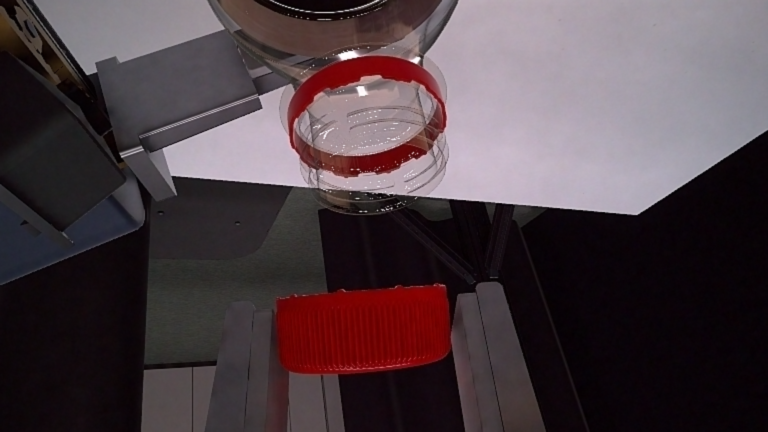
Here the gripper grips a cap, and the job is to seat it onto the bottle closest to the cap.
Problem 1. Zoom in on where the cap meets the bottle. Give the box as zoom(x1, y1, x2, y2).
zoom(190, 70, 550, 430)
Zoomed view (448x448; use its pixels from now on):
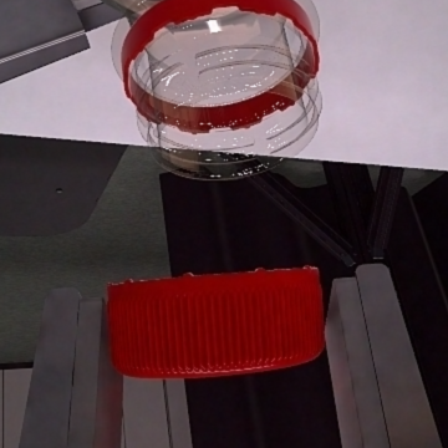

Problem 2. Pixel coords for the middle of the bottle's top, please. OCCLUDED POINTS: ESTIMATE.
x=234, y=138

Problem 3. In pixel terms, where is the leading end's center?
x=213, y=274

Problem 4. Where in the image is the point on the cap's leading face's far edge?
x=219, y=276

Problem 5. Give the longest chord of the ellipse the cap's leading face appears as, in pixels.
211

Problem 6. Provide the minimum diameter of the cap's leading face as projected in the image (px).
6

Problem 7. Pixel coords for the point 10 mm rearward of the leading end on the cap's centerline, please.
x=218, y=346

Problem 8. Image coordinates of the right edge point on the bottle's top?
x=320, y=123

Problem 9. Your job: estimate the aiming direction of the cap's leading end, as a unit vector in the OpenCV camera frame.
[-0.08, -0.98, 0.16]

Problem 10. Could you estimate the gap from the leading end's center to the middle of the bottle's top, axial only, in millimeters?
17

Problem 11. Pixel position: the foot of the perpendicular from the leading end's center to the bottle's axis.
x=255, y=246

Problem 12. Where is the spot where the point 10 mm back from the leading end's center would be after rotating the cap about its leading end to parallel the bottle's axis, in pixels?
x=224, y=343

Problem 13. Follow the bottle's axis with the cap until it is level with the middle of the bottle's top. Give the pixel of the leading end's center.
x=197, y=170

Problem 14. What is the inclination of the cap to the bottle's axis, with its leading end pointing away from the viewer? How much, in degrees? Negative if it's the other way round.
-19

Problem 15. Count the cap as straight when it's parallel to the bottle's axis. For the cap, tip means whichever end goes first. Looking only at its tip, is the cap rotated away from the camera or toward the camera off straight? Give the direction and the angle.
Toward the camera, 19°

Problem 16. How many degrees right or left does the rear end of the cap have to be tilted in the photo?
5° right.

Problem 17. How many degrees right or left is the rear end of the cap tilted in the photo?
5° left.

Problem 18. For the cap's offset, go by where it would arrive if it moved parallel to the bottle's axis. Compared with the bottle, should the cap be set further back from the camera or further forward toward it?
Further forward

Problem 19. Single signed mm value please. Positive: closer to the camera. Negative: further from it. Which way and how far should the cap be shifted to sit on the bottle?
7

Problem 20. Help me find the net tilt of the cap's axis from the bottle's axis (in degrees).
20
